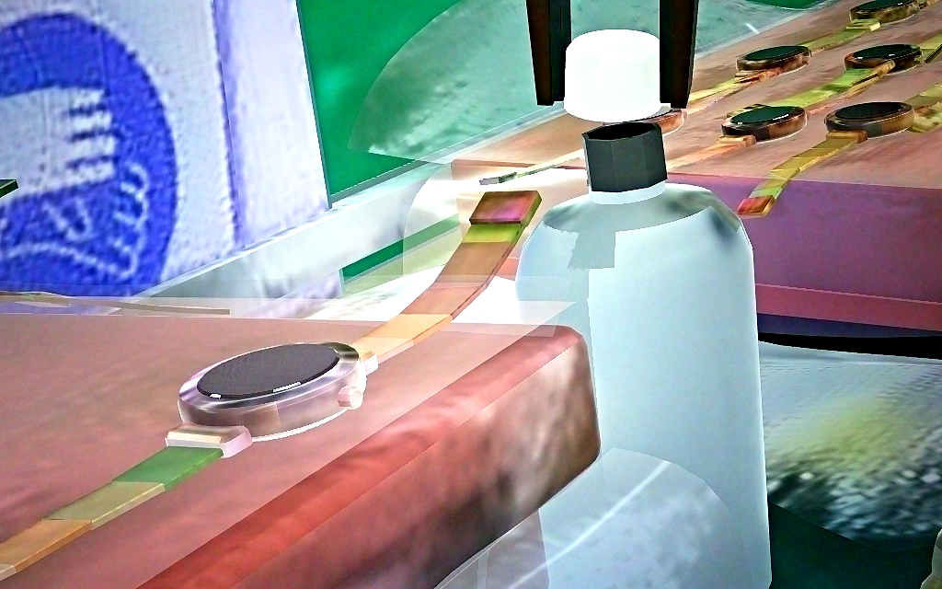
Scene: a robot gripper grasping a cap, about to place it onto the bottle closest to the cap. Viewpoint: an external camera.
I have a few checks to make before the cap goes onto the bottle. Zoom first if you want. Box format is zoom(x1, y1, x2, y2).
zoom(570, 20, 720, 170)
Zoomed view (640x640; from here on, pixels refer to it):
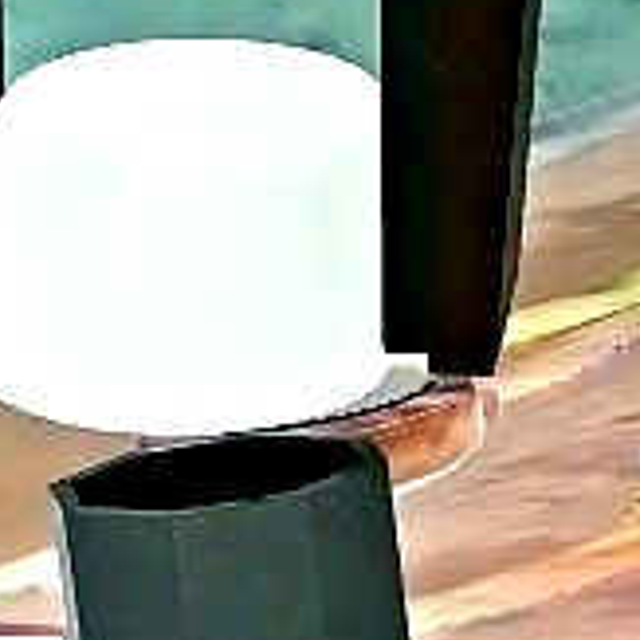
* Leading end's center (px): [180, 360]
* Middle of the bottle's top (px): [214, 473]
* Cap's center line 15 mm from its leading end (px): [180, 147]
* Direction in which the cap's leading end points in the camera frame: [0.03, 0.90, 0.44]
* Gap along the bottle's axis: 7 mm
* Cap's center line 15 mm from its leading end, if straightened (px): [151, 141]
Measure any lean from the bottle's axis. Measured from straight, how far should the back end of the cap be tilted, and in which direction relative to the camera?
9°, away from the camera
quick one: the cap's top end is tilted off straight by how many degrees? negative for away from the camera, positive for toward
+9°
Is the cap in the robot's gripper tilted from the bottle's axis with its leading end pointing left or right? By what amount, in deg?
Left, 7°
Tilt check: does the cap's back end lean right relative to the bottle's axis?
Yes
